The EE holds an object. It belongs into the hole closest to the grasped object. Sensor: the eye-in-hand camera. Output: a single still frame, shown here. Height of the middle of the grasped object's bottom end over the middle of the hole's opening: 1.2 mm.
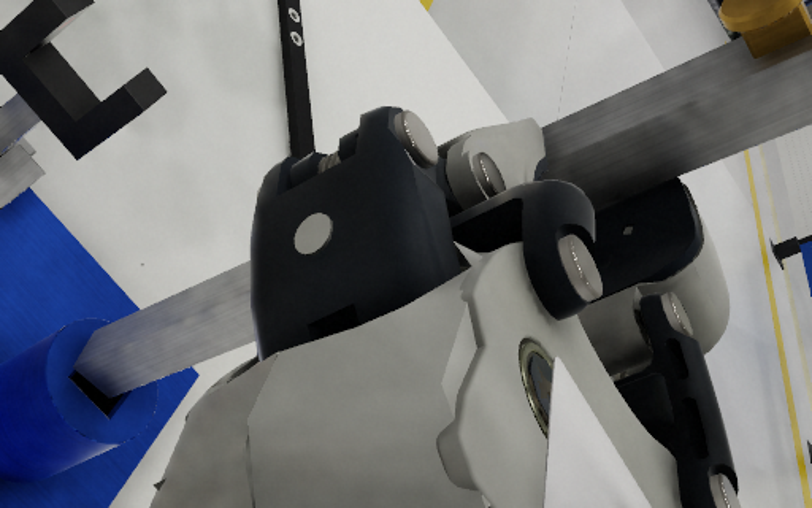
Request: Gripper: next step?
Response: Swing the object's rear end 4 deg up in the image, pivoting on its leading end. Roll it 9 deg clockwise, as seen from its rear end. Shift the object 4 mm down in the image. Then guide it straight in.
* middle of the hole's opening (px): x=104, y=379
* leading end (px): x=101, y=364
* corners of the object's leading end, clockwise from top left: x=94, y=329, x=130, y=361, x=109, y=399, x=71, y=367
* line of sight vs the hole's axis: 40 deg
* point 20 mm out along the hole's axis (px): x=151, y=355
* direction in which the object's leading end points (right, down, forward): [-0.80, 0.33, 0.51]
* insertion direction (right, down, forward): [-0.77, 0.39, 0.50]
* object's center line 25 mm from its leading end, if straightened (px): x=160, y=333
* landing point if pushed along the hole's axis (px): x=98, y=366
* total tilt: 4 deg
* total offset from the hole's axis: 4 mm
